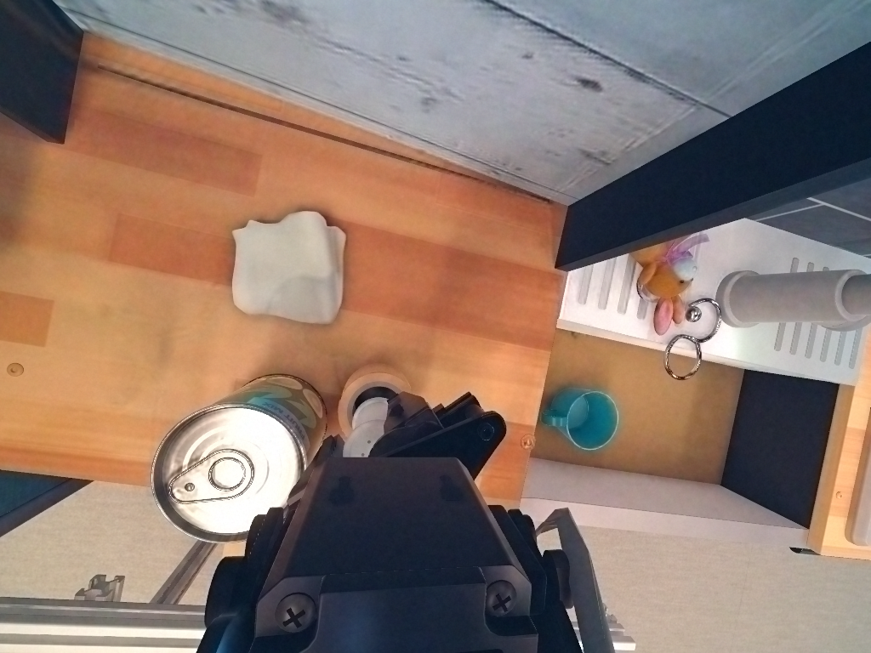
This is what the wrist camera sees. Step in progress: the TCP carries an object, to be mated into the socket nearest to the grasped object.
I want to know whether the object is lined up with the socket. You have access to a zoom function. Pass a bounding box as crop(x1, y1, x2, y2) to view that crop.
crop(330, 370, 440, 480)
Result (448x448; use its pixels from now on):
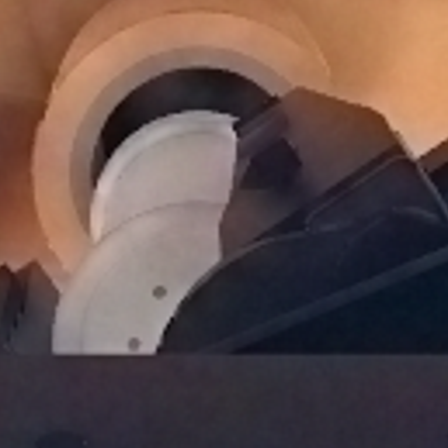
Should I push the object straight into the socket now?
Not yet. Shift the object 5.5 mm towards the camera. Then slide it straight in.
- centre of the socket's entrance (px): (196, 167)
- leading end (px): (195, 209)
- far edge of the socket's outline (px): (201, 268)
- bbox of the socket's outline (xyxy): [91, 67, 299, 267]
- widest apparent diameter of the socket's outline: 210 px
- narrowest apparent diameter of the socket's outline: 198 px
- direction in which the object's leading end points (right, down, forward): [-0.16, -0.01, 0.99]
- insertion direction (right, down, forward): [-0.18, -0.04, 0.98]
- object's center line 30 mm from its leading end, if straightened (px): (198, 283)
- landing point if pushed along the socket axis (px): (195, 204)
